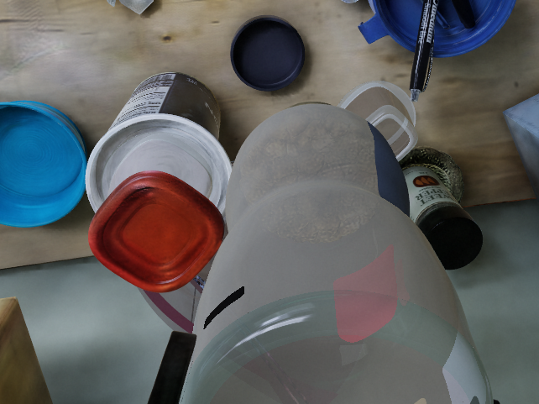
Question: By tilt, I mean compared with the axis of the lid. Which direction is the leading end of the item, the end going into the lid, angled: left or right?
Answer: right
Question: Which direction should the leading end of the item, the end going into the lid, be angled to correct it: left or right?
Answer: left
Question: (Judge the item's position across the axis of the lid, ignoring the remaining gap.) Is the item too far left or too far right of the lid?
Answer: right
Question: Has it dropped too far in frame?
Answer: Yes
